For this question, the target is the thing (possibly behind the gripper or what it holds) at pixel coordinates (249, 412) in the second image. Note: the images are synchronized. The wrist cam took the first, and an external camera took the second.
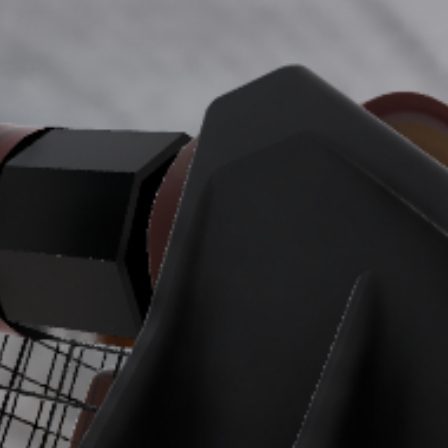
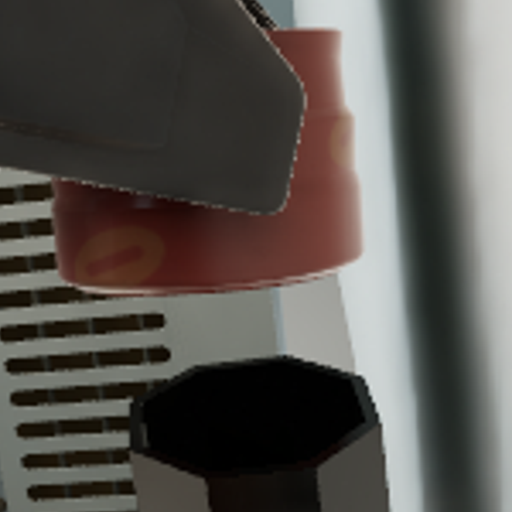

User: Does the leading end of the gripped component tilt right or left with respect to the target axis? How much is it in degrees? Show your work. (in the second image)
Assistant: Leading end at (210, 277)
10 mm back along its center line: (202, 182)
If it were straight, that would be at (198, 187)
The difference has a component of 4.4 px right
At about 9.7 px/mm, that's 4.4 / 9.7 = 0.5 mm
Its rear end leans asin(0.5 / 10) = 3° that way, so its leading end points left
Answer: 3° left
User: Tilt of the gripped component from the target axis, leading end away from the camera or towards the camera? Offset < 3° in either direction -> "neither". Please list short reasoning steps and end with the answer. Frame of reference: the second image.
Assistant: If it were straight, the gripped component would be seen about 68° from end-on
It's seen about 84° from end-on
Its rear end leans 84 - 68 = 16° away from the camera, so its leading end points towards the camera
Answer: Towards
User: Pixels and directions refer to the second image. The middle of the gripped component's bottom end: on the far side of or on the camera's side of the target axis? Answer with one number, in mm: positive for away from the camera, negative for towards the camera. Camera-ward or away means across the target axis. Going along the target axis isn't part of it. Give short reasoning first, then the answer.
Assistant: The second image: leading end at (210, 277), target at (249, 412)
The first image: leading end at (249, 259), target at (186, 245)
Let g be the gap along the axis, d the offset away from the second image's camera, and s the offset to the right in the second image
s ≈ -2.2 mm
In the second image it looks 14.1 mm out along the axis: 0.89 g + 0.46 d = 14.1
In the first image it looks 7.1 mm out along the axis: 0.82 g - 0.56 d + 0.13 s = 7.1
Solving: g = 12.9 mm, d = 5.7 mm
Answer: 5.7
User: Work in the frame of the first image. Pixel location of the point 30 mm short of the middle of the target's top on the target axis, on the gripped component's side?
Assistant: (414, 266)
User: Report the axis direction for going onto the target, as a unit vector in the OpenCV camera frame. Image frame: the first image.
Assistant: [-0.81, -0.01, 0.59]
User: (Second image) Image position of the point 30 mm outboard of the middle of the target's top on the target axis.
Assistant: (213, 134)
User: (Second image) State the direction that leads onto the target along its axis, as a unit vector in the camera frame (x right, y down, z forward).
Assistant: [0.16, 0.95, 0.26]
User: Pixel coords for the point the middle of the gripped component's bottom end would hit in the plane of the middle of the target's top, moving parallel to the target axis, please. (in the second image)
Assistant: (225, 389)
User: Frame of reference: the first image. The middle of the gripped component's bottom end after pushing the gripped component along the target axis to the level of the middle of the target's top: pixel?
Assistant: (155, 250)
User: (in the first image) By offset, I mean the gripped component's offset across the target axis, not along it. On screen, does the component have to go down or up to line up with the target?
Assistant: Up
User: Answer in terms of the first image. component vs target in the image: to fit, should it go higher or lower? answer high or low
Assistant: high
